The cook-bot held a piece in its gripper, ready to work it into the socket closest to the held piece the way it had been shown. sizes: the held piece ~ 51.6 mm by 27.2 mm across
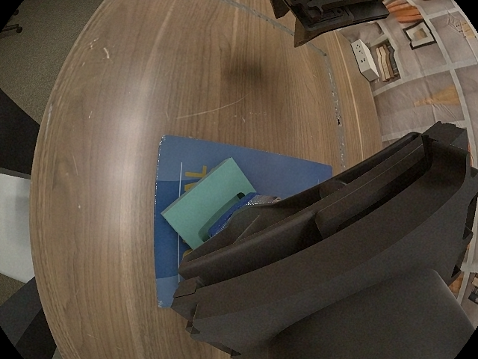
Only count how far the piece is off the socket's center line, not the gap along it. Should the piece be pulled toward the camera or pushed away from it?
pulled
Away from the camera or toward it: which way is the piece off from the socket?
away
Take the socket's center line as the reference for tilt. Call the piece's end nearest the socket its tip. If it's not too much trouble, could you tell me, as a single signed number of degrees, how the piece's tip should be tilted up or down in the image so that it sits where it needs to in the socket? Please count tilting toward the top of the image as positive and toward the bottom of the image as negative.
-4°
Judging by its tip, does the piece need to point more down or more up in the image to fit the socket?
down
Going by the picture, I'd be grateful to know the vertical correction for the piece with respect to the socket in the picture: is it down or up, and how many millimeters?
Down, 3 mm
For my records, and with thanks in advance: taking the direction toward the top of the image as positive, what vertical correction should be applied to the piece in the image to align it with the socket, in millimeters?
-3 mm
